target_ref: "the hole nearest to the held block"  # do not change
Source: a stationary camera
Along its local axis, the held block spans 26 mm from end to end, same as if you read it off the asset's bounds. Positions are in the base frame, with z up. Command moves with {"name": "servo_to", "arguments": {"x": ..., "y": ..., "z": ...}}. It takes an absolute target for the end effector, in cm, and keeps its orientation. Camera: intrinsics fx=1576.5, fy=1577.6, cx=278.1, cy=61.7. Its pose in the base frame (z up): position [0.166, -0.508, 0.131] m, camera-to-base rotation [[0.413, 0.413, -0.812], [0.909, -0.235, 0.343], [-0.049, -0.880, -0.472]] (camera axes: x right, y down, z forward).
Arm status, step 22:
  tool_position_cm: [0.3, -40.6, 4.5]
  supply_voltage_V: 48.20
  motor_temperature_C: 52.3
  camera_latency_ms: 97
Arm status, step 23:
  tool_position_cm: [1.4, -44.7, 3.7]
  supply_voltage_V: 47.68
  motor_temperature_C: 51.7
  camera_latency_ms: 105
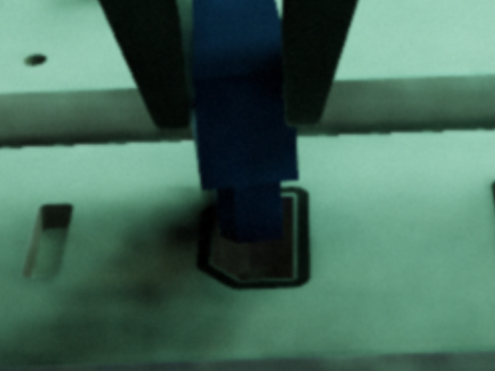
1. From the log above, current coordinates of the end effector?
[1.4, -44.7, 3.7]
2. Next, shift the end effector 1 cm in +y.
{"name": "servo_to", "arguments": {"x": 1.4, "y": -43.7, "z": 3.7}}
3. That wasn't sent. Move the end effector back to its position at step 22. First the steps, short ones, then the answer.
Now at [1.4, -44.7, 3.7]
Move by [-1.1, 4.1, 0.8]
x: 1.4 - 1.1 = 0.3
y: -44.7 + 4.1 = -40.6
z: 3.7 + 0.8 = 4.5
Answer: {"name": "servo_to", "arguments": {"x": 0.3, "y": -40.6, "z": 4.5}}
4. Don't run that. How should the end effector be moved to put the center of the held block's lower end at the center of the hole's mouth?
{"name": "servo_to", "arguments": {"x": 2.0, "y": -44.8, "z": 3.6}}
